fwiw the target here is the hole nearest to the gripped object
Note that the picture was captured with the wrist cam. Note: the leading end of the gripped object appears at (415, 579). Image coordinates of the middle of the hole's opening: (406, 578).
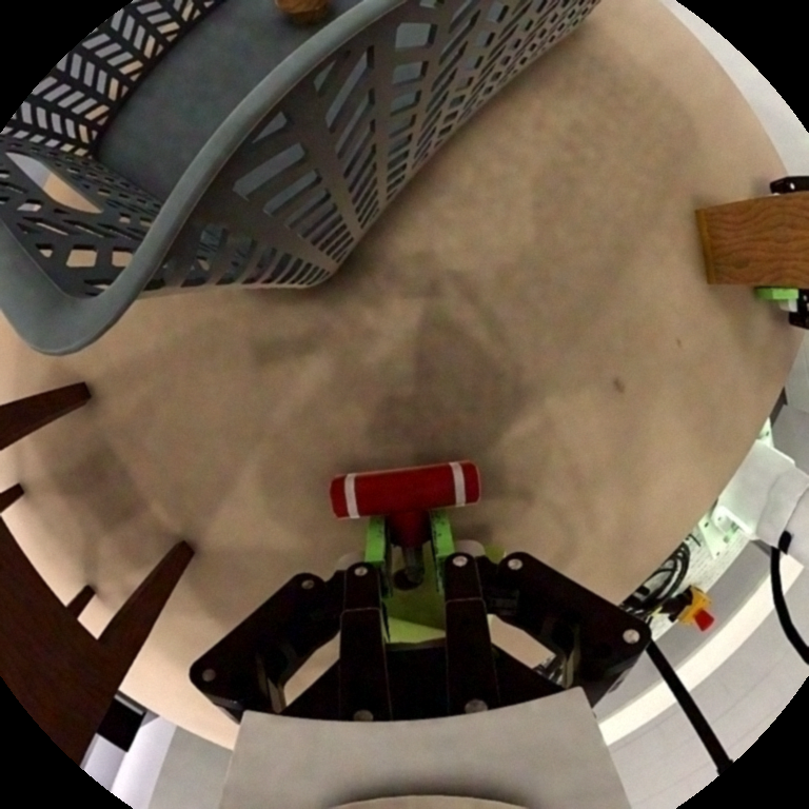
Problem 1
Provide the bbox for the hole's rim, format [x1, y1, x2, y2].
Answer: [393, 569, 420, 588]
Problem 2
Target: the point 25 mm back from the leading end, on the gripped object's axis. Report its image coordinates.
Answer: (410, 535)
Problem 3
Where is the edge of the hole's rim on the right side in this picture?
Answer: (420, 577)
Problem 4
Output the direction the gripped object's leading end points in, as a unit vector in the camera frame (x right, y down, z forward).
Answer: [0.11, 0.99, 0.04]
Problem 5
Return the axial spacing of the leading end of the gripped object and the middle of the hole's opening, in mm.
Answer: 3.0
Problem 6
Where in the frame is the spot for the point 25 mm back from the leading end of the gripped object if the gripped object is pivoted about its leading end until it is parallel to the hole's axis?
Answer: (410, 541)
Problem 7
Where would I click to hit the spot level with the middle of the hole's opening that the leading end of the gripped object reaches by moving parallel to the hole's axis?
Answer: (416, 583)
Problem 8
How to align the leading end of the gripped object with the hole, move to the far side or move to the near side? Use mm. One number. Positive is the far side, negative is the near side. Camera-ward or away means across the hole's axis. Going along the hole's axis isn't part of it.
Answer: 4.6
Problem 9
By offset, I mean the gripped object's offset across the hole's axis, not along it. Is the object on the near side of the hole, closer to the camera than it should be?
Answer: Yes
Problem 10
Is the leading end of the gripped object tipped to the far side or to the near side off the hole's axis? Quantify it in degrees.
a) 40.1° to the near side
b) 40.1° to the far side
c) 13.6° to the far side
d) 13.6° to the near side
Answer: d
